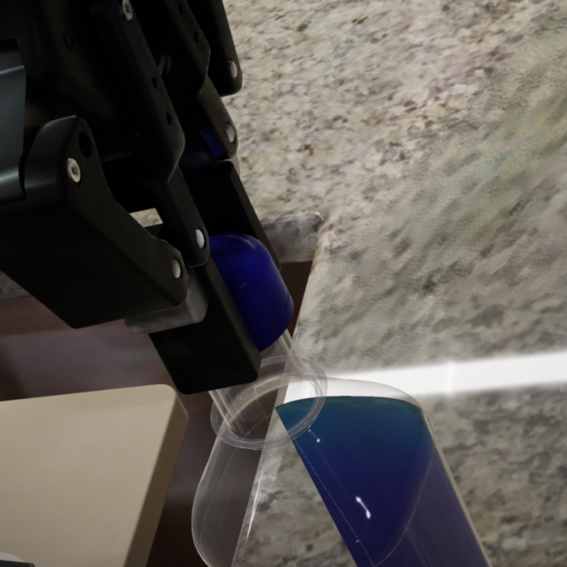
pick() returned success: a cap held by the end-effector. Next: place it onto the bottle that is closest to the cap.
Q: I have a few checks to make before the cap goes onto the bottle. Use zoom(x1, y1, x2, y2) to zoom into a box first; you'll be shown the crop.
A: zoom(160, 270, 340, 450)
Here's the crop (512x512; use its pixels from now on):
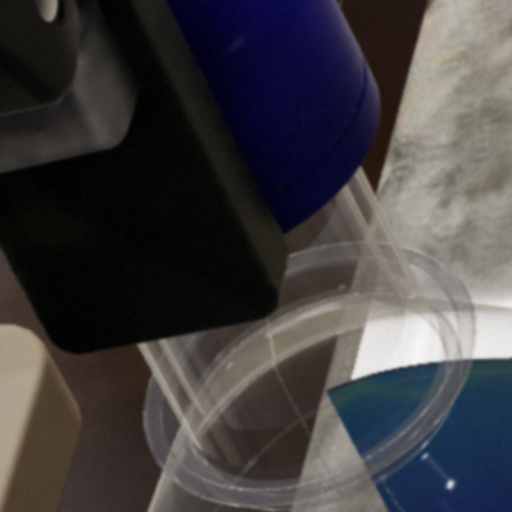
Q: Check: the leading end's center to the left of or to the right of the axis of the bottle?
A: Right
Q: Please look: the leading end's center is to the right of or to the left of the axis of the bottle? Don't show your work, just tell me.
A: Right
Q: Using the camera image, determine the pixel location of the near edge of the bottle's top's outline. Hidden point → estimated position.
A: [267, 293]
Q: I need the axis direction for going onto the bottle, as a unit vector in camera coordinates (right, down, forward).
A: [0.34, 0.71, 0.61]
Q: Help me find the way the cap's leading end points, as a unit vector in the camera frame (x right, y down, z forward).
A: [0.34, 0.75, 0.57]
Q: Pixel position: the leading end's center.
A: [218, 155]
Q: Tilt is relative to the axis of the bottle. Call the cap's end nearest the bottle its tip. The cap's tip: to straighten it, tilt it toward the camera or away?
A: Away, by 3°.
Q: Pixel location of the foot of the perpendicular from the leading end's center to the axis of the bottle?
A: [197, 155]
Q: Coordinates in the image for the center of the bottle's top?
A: [226, 212]
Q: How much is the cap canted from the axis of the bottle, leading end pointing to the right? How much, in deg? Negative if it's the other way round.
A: -1
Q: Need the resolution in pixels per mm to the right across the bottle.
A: 11.2
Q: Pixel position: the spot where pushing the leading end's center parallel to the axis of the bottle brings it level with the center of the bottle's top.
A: [247, 212]
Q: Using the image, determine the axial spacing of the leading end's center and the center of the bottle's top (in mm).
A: 7.2 mm
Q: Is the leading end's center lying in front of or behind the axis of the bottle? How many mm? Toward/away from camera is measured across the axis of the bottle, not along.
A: In front, 1.3 mm
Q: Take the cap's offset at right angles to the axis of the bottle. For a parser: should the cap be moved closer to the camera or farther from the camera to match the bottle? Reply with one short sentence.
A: It should be moved farther from the camera.
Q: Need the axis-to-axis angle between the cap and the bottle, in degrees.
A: 3 deg
